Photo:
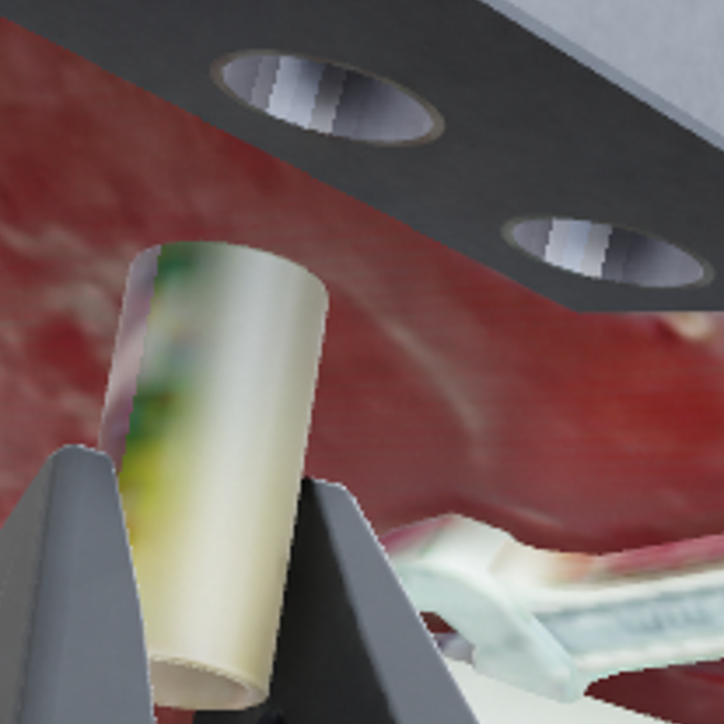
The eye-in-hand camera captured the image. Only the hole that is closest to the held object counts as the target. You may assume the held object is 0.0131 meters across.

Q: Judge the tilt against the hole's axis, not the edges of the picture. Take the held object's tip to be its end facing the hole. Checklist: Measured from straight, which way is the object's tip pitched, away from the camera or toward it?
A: The tip is pitched 10.1° away from the camera.

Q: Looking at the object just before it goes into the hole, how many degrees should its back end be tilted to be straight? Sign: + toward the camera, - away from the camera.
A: -10.1°

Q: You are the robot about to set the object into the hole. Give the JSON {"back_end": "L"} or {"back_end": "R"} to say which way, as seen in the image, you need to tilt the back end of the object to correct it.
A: {"back_end": "L"}

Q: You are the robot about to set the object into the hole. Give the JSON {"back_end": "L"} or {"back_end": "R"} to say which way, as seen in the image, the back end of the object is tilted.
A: {"back_end": "R"}

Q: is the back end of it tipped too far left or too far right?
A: right

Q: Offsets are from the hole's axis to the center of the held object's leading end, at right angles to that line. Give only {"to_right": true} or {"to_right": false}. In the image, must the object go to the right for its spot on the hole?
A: {"to_right": true}

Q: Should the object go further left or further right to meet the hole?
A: right

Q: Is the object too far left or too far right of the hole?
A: left

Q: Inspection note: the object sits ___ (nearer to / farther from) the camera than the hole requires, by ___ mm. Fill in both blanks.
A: Farther from, 2.8 mm

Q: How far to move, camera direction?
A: 2.8 mm toward the camera.

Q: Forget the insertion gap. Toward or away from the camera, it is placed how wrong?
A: Too far away from the camera
